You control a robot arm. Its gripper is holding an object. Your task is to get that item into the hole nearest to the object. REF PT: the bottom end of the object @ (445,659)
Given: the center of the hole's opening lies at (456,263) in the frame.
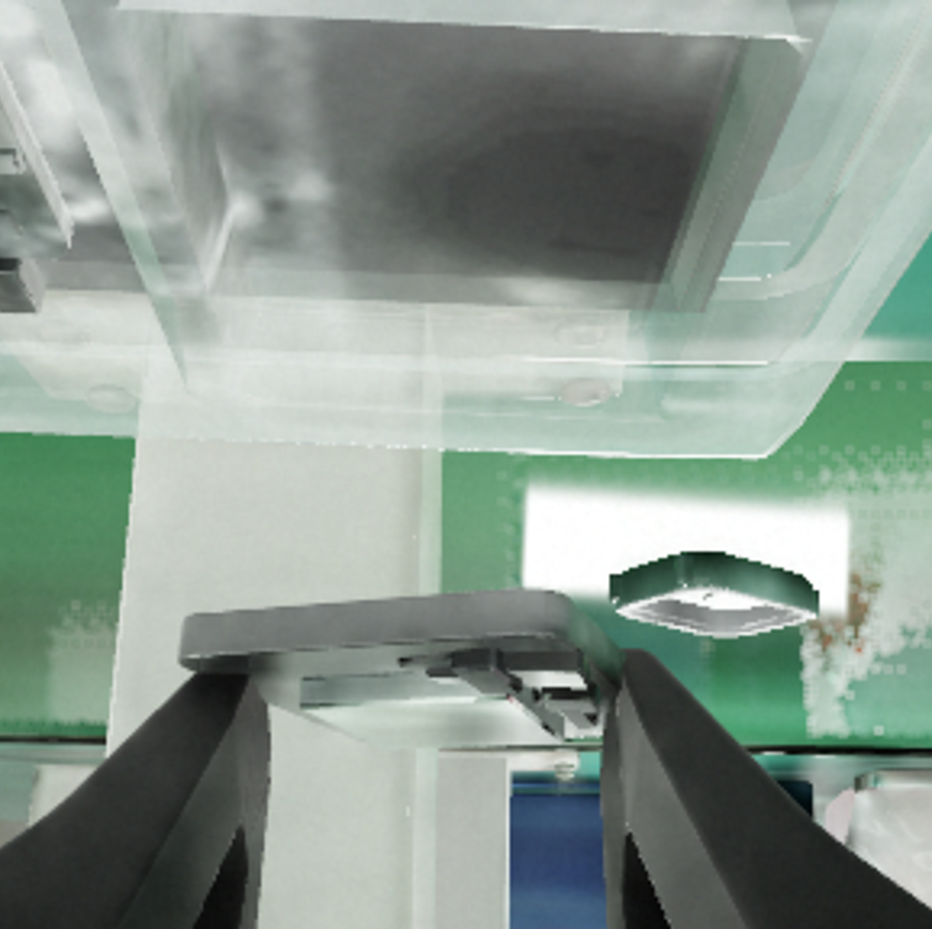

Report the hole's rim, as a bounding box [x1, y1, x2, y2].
[123, 14, 813, 413]
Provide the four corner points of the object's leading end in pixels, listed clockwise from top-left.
(165,613), (558,583), (670,696), (368,711)
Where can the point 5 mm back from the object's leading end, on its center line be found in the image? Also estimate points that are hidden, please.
(444,722)
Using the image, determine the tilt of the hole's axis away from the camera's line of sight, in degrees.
62 degrees
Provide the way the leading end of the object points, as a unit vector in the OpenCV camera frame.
[0.01, -0.94, 0.35]
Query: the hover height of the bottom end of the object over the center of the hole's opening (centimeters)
3.42 cm
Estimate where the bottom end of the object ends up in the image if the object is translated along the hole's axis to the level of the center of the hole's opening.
(457,278)
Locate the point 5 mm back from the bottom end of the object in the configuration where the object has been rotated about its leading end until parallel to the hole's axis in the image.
(443,722)
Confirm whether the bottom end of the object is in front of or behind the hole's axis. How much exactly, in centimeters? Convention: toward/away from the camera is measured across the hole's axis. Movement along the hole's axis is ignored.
behind, 0.27 cm
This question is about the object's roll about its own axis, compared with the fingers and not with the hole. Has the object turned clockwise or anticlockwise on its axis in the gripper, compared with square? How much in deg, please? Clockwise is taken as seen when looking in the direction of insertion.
anticlockwise, 20 degrees
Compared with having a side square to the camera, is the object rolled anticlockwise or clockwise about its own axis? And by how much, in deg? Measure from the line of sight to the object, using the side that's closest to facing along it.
anticlockwise, 20 degrees
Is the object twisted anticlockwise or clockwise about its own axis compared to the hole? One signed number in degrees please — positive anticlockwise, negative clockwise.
21
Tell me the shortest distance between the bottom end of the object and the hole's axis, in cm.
0.28 cm
